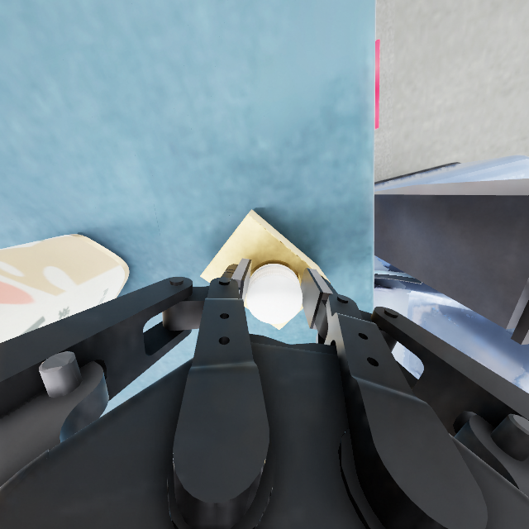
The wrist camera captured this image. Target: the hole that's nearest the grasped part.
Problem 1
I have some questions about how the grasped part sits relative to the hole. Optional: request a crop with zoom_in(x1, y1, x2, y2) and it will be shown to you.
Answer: zoom_in(240, 250, 340, 350)
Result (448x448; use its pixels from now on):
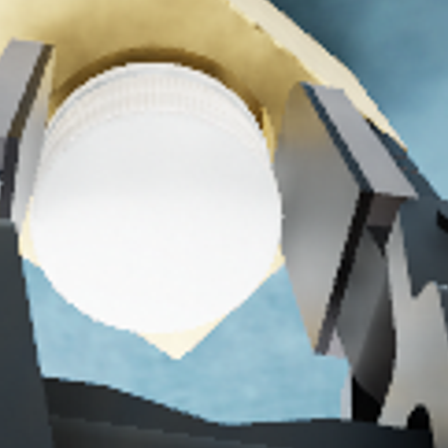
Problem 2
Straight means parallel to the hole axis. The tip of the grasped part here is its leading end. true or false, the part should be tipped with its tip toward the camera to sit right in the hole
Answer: true
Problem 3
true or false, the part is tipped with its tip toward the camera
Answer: false
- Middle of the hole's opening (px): [152, 161]
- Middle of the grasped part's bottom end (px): [152, 172]
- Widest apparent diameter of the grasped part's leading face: 231 px
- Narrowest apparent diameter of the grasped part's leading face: 211 px
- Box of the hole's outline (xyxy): [29, 46, 275, 263]
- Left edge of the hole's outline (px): [30, 172]
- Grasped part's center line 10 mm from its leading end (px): [154, 200]
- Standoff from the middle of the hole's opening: 3.4 mm
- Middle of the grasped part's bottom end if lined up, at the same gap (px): [153, 171]
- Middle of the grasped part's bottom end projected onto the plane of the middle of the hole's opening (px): [151, 162]
